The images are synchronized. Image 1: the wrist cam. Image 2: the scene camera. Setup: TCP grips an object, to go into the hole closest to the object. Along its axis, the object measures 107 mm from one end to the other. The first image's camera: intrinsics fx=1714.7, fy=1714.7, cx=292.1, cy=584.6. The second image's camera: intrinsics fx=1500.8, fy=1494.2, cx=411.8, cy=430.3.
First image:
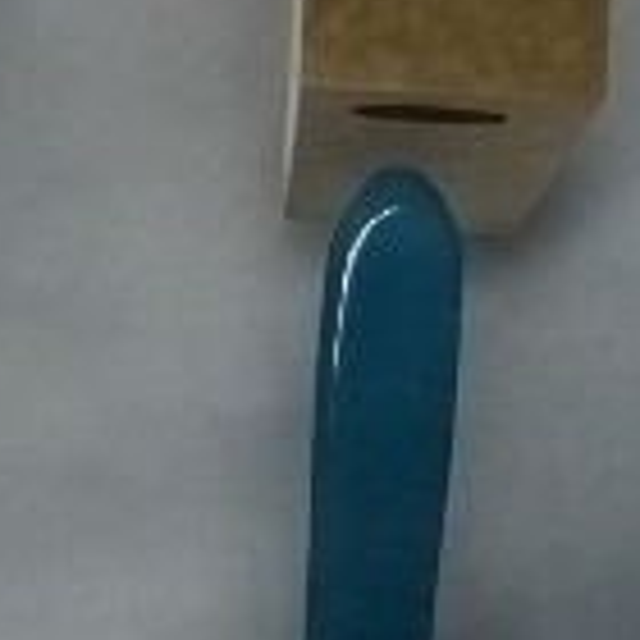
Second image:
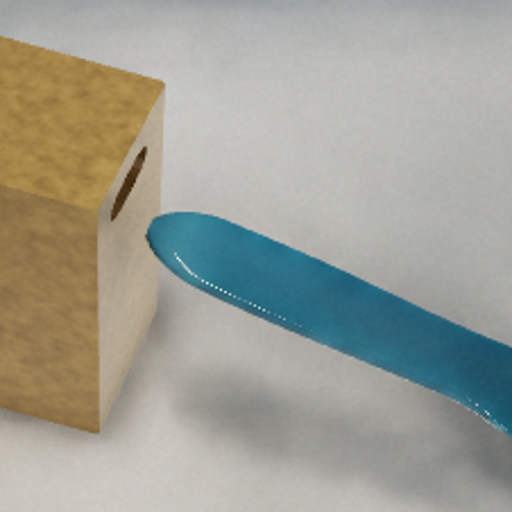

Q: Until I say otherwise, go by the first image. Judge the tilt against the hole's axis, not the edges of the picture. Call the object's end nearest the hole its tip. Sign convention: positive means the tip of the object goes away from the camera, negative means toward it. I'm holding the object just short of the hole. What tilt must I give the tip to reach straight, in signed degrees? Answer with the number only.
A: 12
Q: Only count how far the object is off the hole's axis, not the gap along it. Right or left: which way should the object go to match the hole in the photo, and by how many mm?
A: Right, 2.4 mm
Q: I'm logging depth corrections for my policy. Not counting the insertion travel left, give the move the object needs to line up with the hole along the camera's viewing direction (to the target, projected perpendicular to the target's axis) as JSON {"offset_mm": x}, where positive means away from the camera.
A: {"offset_mm": -4.8}
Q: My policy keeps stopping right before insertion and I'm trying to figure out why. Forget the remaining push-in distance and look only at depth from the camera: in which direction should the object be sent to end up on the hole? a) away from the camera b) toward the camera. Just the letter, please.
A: b
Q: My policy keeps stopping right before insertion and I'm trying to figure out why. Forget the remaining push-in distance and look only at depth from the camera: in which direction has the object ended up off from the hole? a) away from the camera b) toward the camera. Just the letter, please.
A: a
